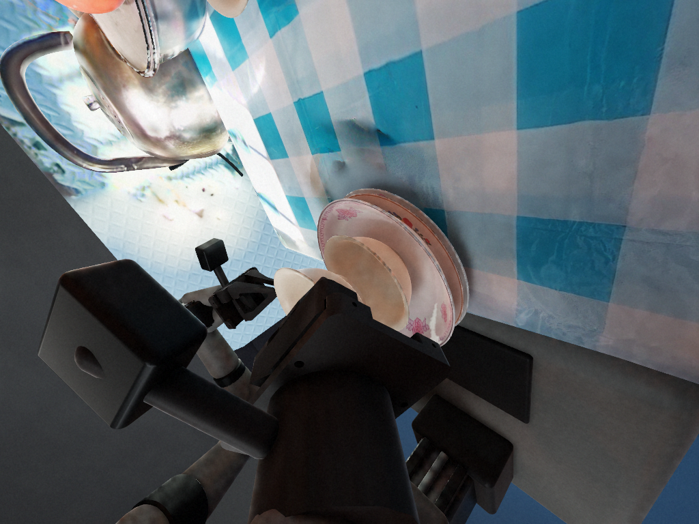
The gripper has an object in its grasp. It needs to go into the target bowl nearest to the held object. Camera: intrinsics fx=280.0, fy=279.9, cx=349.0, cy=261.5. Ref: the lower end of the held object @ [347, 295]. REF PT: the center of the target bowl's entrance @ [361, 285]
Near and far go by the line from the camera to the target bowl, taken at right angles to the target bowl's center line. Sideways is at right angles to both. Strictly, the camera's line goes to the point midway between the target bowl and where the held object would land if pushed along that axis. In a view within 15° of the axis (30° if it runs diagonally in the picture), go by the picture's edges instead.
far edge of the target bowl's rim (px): [346, 298]
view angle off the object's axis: 61.7°
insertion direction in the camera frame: [0.71, -0.53, 0.46]
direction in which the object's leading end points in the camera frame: [0.67, -0.51, 0.54]
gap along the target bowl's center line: 19.2 mm
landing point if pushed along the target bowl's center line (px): [360, 284]
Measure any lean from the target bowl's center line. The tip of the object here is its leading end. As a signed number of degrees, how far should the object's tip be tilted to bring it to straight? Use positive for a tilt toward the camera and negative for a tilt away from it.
+5.2°
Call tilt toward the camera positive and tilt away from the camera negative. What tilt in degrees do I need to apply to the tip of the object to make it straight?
+5.2°
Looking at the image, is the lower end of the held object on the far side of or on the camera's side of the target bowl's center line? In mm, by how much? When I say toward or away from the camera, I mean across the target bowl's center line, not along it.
Can't tell exactly from this view: somewhere between 5.0 mm to the camera's side and 5.0 mm to the far side. A closer look or another angle would help.
